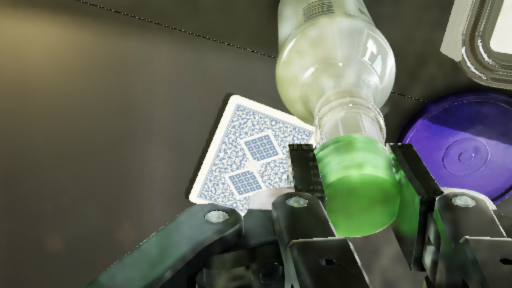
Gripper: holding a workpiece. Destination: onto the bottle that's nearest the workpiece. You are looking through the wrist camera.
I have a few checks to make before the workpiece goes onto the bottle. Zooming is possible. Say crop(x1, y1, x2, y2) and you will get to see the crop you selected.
crop(260, 70, 410, 220)
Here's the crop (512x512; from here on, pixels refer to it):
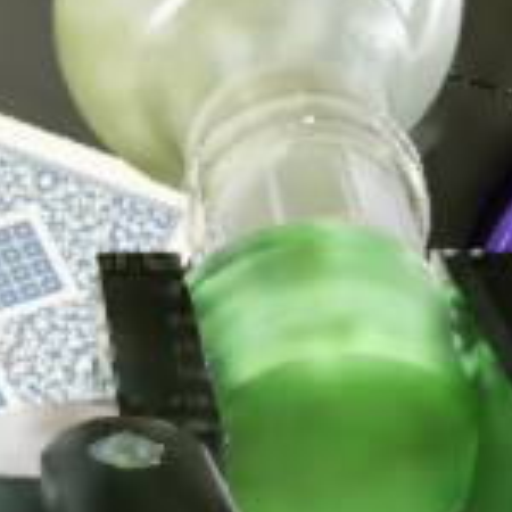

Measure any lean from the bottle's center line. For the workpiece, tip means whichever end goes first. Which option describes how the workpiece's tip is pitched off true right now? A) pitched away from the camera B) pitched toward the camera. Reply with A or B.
B

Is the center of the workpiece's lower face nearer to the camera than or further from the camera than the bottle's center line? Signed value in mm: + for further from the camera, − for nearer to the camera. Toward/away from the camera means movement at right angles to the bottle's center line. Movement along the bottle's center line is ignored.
-3.8

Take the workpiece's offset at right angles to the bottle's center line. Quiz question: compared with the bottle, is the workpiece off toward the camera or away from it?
Toward it
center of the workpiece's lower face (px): x=302, y=330
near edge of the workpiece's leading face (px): x=276, y=221
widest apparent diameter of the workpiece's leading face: 287 px
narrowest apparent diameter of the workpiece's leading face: 213 px
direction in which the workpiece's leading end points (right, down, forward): [0.00, -0.61, 0.79]
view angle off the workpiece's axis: 41 degrees
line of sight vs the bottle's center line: 33 degrees
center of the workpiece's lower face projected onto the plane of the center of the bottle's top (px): x=290, y=276
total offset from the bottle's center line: 4.6 mm
